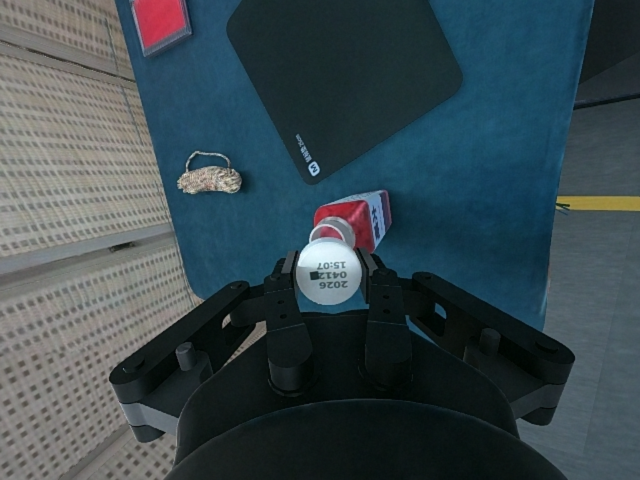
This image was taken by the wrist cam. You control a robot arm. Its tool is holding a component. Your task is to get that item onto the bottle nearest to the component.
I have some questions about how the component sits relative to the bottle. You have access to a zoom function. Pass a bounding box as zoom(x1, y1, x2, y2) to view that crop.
zoom(270, 190, 420, 340)
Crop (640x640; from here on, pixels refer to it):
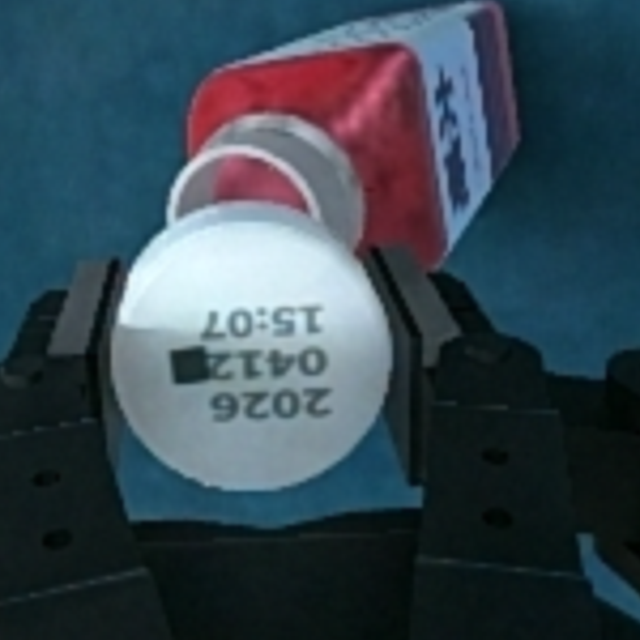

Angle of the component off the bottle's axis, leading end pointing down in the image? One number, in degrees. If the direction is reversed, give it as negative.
8

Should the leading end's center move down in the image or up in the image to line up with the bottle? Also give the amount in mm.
1 mm up

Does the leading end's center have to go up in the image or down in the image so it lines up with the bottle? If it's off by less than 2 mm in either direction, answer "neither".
neither

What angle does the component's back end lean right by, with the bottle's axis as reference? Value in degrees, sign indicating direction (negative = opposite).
24

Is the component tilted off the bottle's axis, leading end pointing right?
no

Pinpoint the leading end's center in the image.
(247,327)

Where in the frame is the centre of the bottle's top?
(242,227)

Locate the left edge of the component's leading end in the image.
(118,319)

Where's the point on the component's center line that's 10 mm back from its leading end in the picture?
(249,346)

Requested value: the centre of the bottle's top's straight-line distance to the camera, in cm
19.6 cm

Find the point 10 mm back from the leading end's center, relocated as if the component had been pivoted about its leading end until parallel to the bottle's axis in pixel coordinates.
(221,352)

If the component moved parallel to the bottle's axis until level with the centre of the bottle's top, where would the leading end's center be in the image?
(329,246)
